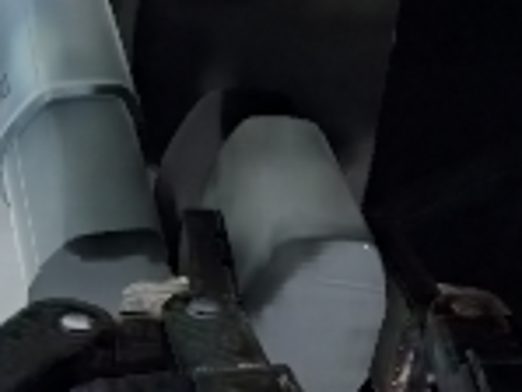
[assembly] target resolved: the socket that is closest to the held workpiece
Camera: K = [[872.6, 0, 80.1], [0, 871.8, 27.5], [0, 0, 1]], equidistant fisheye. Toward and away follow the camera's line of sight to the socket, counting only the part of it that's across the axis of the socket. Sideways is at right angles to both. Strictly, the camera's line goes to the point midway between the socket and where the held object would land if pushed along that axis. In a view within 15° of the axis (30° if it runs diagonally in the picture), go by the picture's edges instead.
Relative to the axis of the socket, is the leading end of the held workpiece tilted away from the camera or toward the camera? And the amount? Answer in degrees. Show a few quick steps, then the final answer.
If it were straight, the held workpiece would be seen about 32° from end-on
It's seen about 32° from end-on
Its rear end leans 32 - 32 = 0°
Final answer: 0°

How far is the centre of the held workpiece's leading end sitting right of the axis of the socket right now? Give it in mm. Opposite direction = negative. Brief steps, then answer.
Leading end at (263, 214), socket at (232, 195)
Gap along the axis ≈ 13.1 mm
Pushed straight in, it lands at (251, 186)
Its miss has a component of 20.6 px right
Scale that way ≈ 4.36 px/mm
Offset = 20.6 / 4.36 = 4.7 mm
Final answer: 4.7

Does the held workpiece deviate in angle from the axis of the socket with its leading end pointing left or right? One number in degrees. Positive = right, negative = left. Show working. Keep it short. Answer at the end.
Leading end at (263, 214)
30 mm back along its center line: (287, 295)
If it were straight, that would be at (297, 291)
The difference has a component of 10.9 px left
At about 5.37 px/mm, that's 10.9 / 5.37 = 2.0 mm
Its rear end leans asin(2.0 / 30) = 4° that way, so its leading end points right
Final answer: 4
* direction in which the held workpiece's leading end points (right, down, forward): [0.03, -0.32, 0.95]
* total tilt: 4°
